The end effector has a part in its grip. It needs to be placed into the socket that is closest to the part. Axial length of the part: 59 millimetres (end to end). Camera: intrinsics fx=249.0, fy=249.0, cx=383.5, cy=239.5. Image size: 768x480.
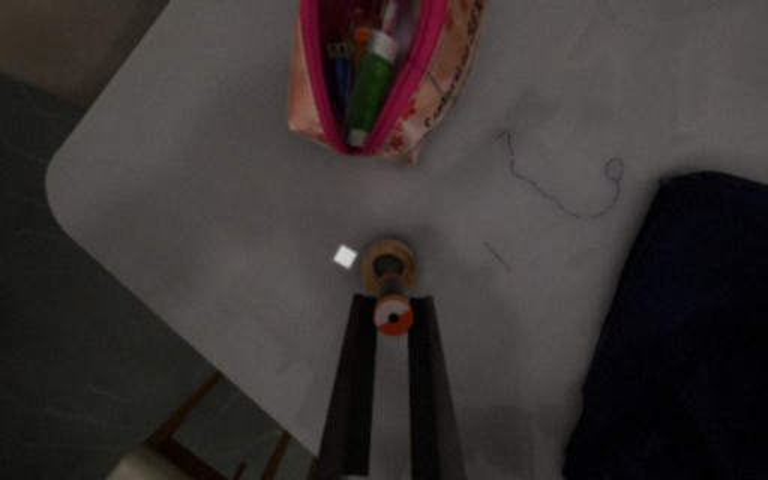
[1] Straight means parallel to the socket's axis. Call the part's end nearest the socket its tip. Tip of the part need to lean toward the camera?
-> Yes
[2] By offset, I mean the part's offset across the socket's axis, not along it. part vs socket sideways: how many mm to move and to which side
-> 2.7 mm, left
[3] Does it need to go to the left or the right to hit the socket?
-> left
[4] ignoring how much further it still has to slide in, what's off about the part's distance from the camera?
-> it's too far
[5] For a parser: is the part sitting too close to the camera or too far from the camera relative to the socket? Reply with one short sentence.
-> It is too far from the camera.
